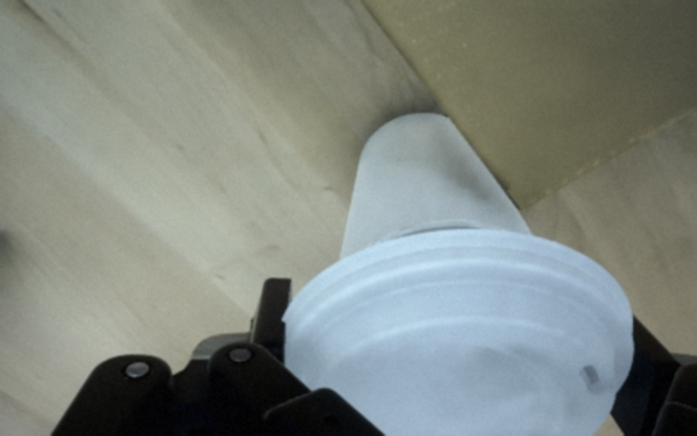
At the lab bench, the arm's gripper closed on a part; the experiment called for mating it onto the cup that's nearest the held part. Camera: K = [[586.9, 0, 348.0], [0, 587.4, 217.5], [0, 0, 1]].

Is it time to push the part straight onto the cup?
No. Tilt the part's rear end 6 degrees towards the camera, pivoting on its leading end. Shift the part 27.9 mm away from the camera. Then push it straight on.
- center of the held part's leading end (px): [450, 354]
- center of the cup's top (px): [444, 317]
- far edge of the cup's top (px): [456, 391]
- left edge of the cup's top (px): [328, 333]
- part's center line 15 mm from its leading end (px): [457, 411]
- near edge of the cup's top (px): [429, 222]
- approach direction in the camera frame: [0.01, -0.58, 0.81]
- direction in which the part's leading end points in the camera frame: [0.02, -0.67, 0.74]
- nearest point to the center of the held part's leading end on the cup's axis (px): [461, 423]
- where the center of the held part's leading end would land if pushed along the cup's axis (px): [433, 251]
